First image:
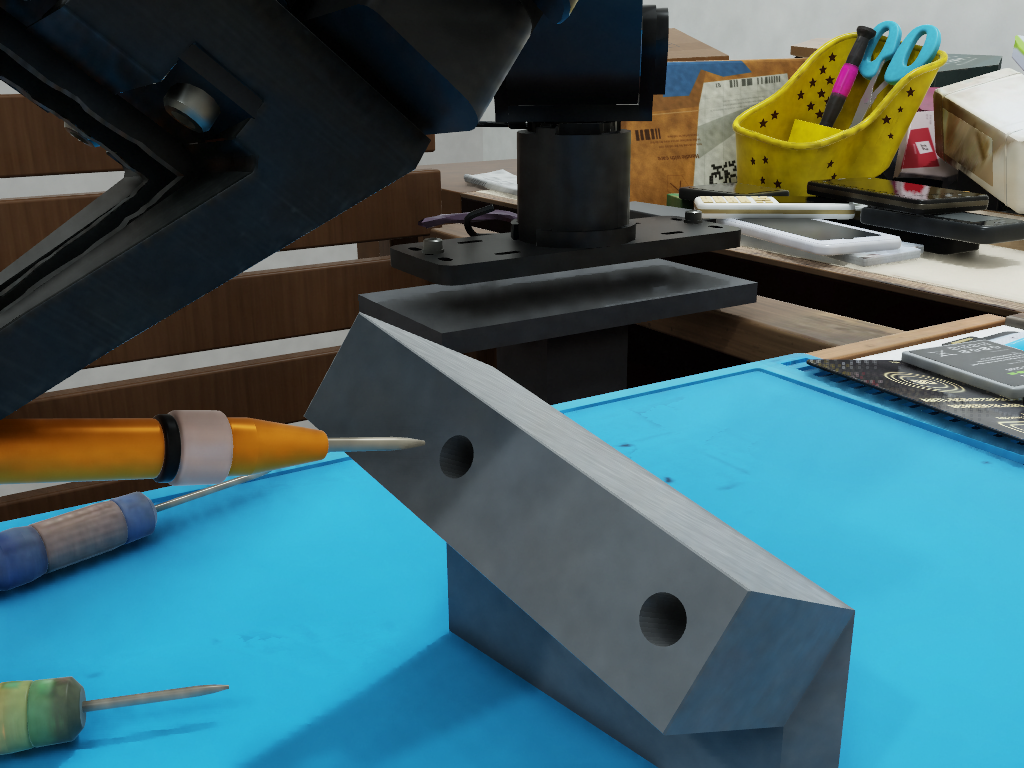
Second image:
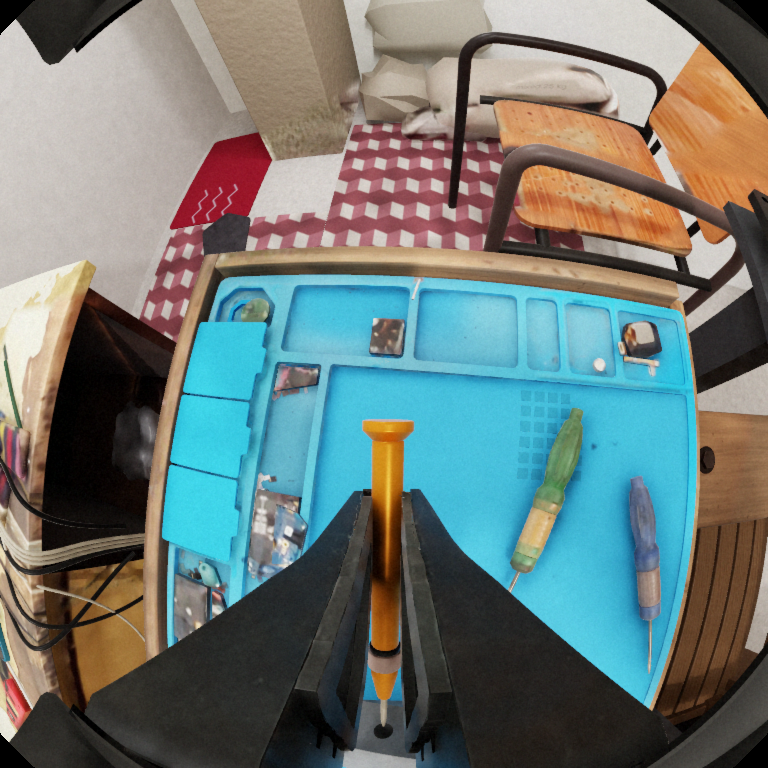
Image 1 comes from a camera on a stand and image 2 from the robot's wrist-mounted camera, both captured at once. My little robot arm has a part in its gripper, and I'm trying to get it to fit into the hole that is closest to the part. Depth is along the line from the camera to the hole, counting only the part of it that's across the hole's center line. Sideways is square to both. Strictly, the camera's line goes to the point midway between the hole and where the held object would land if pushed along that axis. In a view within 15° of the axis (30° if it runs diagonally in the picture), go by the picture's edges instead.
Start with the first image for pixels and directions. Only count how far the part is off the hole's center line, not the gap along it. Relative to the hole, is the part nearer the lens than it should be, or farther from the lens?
Farther

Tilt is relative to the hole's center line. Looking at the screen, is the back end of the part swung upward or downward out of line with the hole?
downward

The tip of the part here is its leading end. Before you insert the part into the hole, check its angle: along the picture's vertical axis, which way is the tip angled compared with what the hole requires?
Up

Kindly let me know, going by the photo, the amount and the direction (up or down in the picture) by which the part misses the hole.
Up, 1 mm

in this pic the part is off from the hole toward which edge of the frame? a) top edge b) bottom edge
a

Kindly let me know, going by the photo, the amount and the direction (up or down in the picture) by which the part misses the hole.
Up, 1 mm

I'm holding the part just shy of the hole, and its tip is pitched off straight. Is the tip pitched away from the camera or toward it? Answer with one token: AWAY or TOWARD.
TOWARD

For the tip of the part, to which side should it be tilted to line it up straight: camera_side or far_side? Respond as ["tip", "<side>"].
["tip", "far_side"]
